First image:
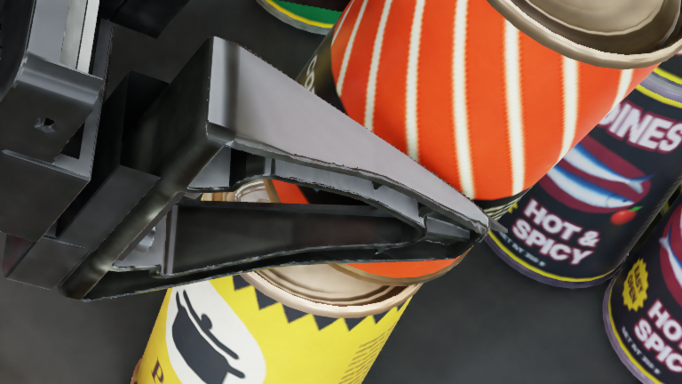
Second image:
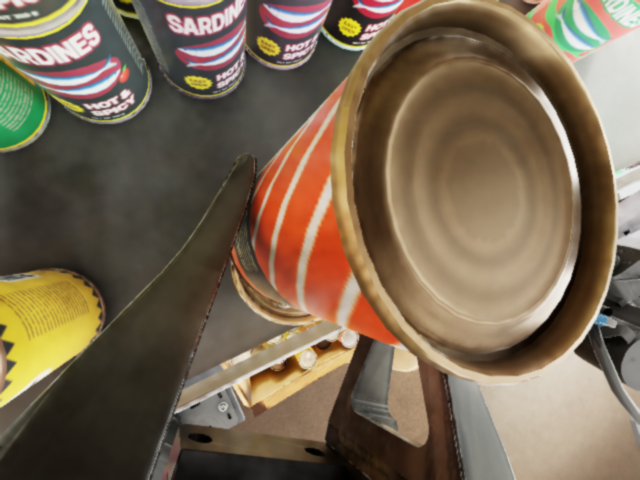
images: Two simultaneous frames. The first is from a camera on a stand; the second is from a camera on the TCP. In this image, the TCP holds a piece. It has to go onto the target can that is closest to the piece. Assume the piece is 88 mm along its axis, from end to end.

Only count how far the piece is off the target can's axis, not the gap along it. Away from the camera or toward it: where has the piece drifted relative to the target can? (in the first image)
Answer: Away from it
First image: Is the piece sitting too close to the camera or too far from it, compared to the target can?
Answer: Too far
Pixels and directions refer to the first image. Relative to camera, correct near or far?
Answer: Near
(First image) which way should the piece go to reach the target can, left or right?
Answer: left
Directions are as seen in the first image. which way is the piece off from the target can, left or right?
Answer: right
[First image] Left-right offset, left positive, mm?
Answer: -6 mm
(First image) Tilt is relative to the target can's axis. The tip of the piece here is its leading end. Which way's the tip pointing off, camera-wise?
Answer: Away from the camera.
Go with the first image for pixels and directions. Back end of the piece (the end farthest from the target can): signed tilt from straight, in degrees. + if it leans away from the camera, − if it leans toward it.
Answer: -5°
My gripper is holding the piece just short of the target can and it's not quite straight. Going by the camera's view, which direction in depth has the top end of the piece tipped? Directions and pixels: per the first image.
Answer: Toward the camera
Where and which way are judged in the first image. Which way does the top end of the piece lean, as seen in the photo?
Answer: Right
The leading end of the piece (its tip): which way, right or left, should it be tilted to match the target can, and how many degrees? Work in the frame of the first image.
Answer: Right, 9°
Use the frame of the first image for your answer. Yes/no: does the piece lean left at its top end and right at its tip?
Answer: no
